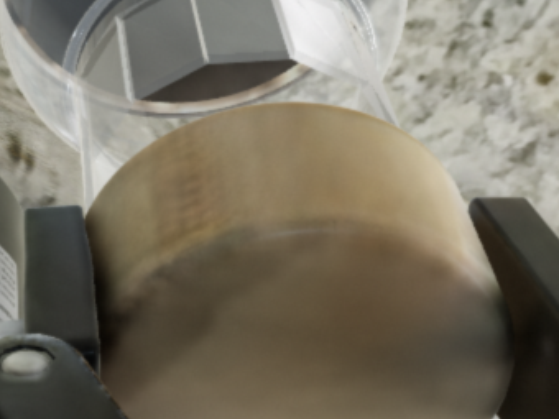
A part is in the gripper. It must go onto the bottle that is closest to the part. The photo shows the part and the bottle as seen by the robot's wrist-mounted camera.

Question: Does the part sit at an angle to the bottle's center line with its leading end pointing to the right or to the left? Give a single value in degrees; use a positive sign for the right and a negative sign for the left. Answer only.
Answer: 1

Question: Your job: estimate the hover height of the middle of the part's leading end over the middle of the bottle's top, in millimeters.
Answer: 12.7 mm

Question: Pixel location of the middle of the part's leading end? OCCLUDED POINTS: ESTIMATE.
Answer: (268, 258)

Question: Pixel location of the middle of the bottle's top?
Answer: (242, 184)

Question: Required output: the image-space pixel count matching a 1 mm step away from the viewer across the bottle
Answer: 5.6

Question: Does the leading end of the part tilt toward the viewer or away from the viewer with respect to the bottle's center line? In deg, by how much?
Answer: away, 1 deg

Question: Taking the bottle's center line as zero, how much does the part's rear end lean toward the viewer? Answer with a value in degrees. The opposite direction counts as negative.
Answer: 1

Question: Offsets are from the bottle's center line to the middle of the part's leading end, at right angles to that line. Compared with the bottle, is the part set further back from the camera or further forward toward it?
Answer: Further back

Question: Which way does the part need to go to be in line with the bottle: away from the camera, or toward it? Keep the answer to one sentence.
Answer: It needs to go toward the camera.

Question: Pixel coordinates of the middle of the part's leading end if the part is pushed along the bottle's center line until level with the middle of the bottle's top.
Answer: (252, 194)
